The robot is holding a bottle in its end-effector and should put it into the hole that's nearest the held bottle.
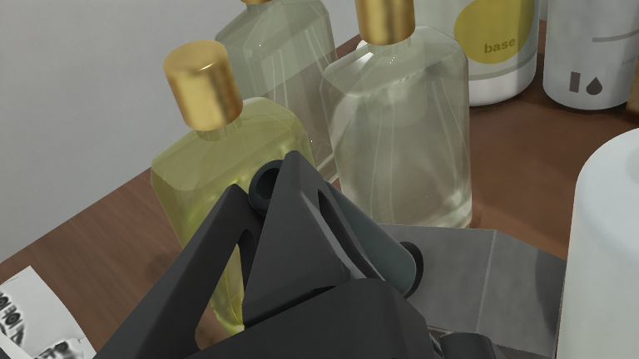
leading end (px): [389, 275]
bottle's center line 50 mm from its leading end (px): [324, 224]
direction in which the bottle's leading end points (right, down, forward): [0.52, 0.45, 0.73]
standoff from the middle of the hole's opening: 13.3 mm
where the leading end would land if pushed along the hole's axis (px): [412, 282]
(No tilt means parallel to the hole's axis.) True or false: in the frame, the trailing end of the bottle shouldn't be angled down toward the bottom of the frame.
False
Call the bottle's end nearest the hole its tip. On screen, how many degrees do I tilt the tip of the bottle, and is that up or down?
11°, up
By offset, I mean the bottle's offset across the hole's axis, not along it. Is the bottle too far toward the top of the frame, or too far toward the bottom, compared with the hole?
Too far toward the bottom
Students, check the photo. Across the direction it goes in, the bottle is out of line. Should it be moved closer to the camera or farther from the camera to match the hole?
Farther
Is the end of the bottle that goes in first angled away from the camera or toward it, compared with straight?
away
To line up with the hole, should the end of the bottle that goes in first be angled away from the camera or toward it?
toward
